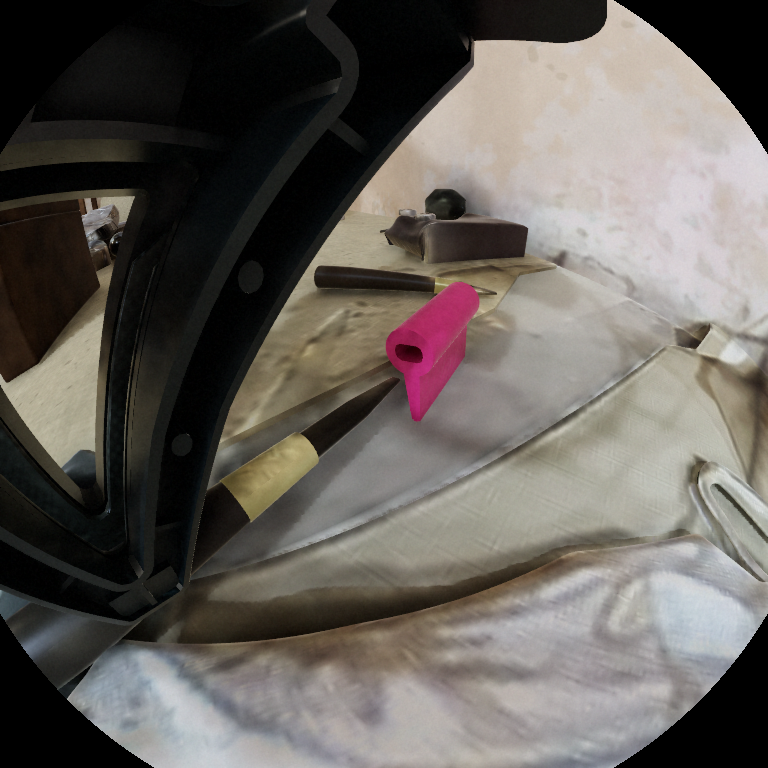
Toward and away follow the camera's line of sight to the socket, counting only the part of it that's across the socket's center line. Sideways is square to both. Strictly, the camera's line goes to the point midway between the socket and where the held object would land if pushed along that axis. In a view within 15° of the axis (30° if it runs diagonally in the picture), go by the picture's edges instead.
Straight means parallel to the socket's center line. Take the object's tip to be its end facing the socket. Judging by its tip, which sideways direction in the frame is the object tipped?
Right

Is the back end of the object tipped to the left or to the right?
left

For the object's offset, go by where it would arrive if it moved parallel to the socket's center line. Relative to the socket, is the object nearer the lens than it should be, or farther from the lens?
Farther

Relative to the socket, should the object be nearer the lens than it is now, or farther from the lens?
Nearer
